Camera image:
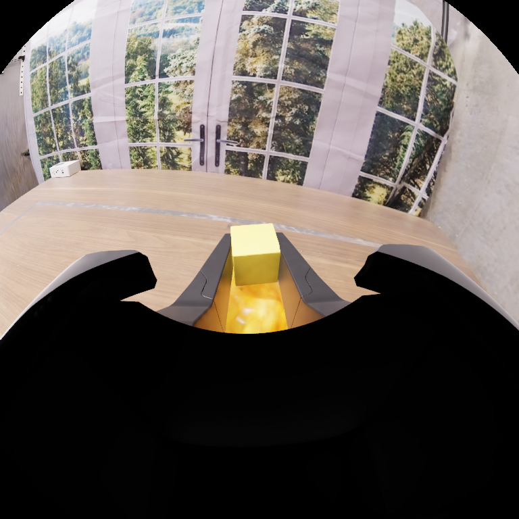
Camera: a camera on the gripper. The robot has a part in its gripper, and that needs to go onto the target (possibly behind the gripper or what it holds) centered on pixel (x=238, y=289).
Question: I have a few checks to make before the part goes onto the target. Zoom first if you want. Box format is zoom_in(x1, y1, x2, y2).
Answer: zoom_in(210, 220, 310, 320)
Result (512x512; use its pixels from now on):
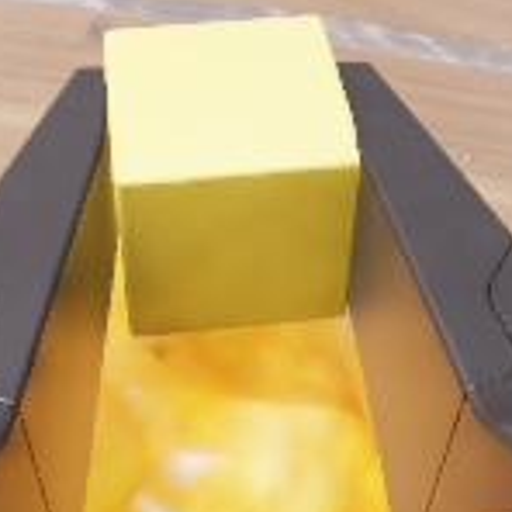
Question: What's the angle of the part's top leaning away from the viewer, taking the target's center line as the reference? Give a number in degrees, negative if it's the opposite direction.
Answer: -6
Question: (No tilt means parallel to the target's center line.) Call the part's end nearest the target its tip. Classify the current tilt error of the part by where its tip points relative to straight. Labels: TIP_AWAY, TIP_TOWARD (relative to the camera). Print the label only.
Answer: TIP_AWAY
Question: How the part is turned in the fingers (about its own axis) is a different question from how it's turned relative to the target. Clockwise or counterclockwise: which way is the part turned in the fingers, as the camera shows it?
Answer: counterclockwise
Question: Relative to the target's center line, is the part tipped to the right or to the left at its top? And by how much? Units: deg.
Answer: left, 6°
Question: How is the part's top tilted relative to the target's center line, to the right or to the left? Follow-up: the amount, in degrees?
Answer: left, 6°
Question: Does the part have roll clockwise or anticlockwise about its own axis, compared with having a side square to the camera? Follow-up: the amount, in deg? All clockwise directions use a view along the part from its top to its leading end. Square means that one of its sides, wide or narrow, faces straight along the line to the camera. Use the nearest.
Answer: anticlockwise, 7°
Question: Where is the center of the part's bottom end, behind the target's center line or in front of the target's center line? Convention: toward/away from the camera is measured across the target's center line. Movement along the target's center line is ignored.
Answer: behind
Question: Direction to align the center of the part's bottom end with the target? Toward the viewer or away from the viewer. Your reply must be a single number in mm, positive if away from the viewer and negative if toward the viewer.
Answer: -8.6
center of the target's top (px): x=145, y=354
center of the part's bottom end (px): x=226, y=249
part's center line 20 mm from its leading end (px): x=226, y=122
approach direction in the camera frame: [-0.12, 0.76, 0.64]
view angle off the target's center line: 42°
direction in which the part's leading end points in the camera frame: [-0.02, 0.70, 0.71]
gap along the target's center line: 10.6 mm
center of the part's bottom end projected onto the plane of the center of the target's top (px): x=217, y=311
